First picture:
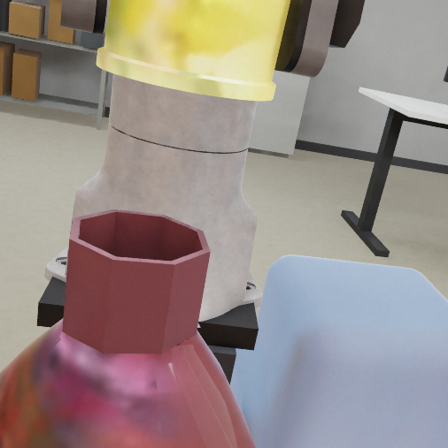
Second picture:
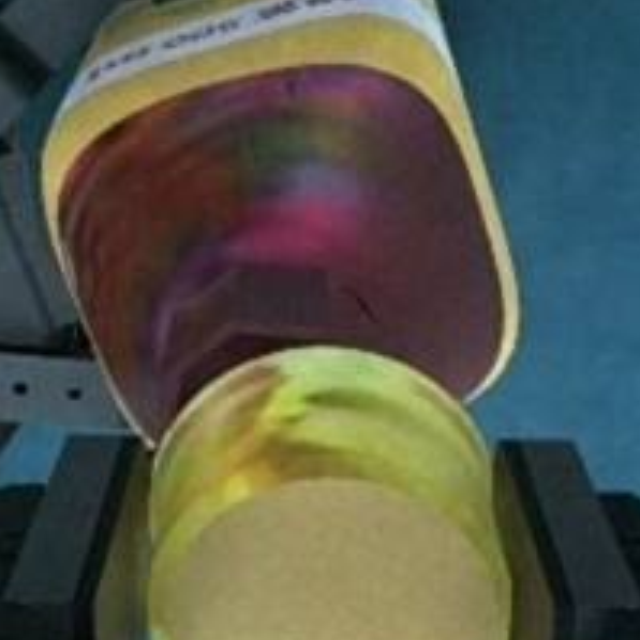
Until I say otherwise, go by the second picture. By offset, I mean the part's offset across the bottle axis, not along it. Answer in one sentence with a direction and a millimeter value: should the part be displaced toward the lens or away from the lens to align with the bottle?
It should be displaced 6.6 mm away from the lens.
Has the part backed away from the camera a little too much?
No
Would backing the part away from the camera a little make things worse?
No
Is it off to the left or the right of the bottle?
right
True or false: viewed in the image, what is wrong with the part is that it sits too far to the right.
True
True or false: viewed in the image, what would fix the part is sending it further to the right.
False
